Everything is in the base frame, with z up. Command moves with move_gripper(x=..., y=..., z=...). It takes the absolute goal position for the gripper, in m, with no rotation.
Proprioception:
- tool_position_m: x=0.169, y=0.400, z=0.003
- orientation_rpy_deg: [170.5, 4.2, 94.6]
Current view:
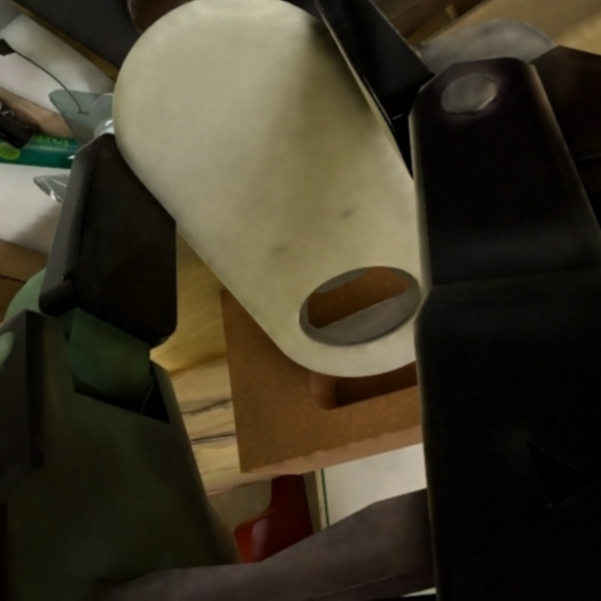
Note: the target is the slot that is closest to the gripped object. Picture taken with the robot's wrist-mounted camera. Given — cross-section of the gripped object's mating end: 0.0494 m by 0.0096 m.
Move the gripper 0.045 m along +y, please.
move_gripper(x=0.169, y=0.445, z=0.003)
